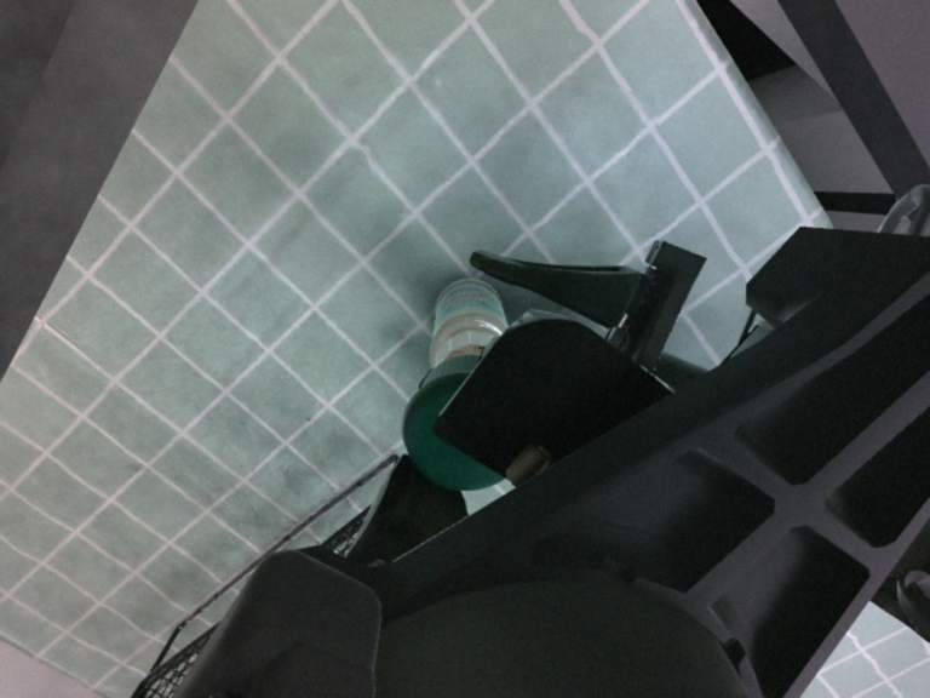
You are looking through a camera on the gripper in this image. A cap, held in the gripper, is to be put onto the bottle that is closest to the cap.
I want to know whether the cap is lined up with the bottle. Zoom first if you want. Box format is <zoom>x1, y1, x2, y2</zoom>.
<zoom>380, 310, 550, 480</zoom>
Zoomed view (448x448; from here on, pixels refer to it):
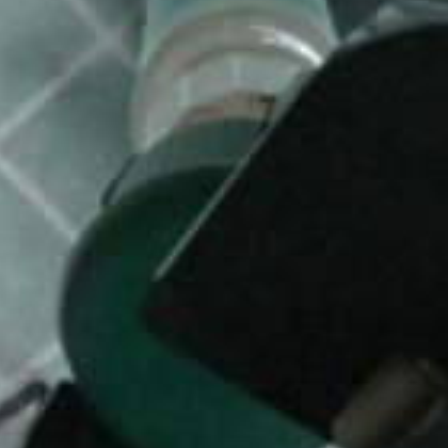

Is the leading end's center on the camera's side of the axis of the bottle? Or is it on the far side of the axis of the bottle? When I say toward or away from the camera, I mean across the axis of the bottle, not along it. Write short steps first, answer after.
Leading end at [238, 243], bottle at [249, 187]
Gap along the axis ≈ 21.2 mm
Pushed straight on, it lands at [233, 175]
Its miss has a component of 13.4 px towards the camera
Scale that way ≈ 6.56 px/mm
Offset = 13.4 / 6.56 = 2.0 mm
Final answer: camera's side

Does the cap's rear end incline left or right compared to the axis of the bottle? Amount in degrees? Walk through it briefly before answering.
Leading end at [238, 243]
10 mm back along its center line: [234, 280]
If it were straight, that would be at [241, 282]
The difference has a component of 6.1 px left
At about 8.66 px/mm, that's 6.1 / 8.66 = 0.7 mm
Its rear end leans asin(0.7 / 10) = 4° that way, so its leading end points right
Final answer: 4° left

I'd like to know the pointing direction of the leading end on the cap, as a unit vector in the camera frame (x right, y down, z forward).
[0.05, -0.31, 0.95]

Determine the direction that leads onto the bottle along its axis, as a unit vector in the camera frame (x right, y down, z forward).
[-0.02, -0.34, 0.94]

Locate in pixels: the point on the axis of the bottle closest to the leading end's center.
[256, 257]
